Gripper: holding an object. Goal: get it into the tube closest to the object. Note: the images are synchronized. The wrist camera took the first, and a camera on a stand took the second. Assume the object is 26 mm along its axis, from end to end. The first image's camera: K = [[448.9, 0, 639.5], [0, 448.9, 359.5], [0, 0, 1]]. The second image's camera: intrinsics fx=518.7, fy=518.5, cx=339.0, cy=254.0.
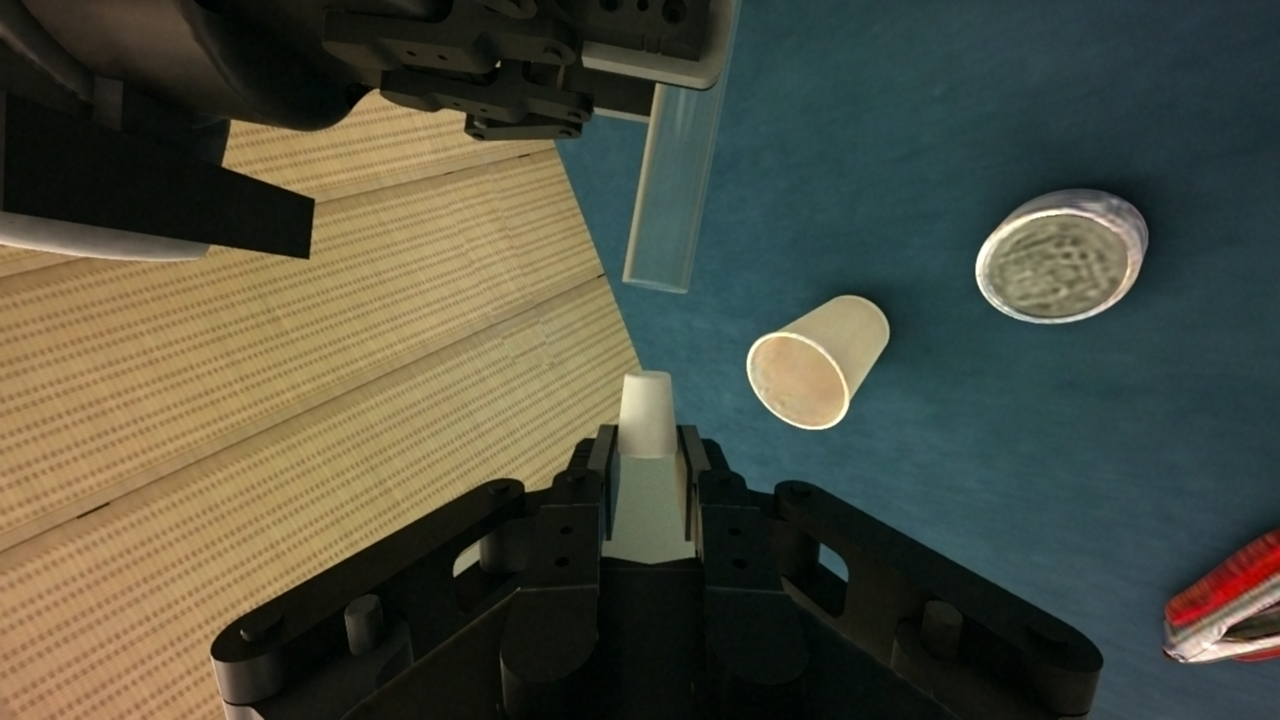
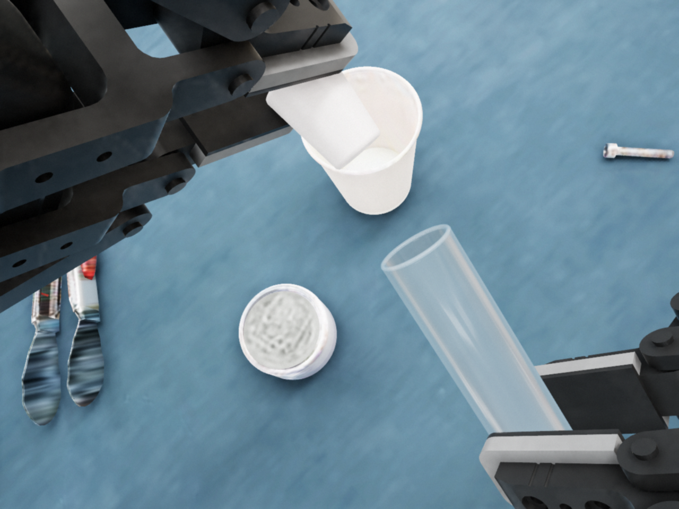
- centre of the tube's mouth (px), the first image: (654, 287)
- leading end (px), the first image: (647, 373)
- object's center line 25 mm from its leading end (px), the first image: (646, 446)
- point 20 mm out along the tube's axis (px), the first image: (643, 349)
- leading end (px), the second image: (359, 152)
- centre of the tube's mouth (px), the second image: (413, 245)
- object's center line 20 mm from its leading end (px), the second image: (310, 93)
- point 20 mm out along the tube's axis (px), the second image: (374, 181)
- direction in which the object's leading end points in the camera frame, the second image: [0.65, 0.76, 0.07]
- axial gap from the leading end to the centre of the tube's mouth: 28.0 mm
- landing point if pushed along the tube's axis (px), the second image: (414, 239)
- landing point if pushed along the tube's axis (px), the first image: (662, 290)
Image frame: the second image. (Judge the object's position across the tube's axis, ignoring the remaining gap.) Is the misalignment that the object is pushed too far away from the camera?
Yes
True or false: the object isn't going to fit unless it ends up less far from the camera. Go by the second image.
True
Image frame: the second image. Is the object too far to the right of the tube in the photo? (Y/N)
Y
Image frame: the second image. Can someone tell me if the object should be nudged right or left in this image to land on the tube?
It should be nudged left.
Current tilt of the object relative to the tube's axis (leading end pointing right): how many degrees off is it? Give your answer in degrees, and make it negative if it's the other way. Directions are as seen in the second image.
8
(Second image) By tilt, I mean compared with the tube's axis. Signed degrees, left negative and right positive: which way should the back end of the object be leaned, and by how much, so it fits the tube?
+8°
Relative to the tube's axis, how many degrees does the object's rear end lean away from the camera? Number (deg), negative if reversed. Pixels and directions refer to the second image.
6
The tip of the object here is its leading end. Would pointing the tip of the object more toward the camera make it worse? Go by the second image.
Yes
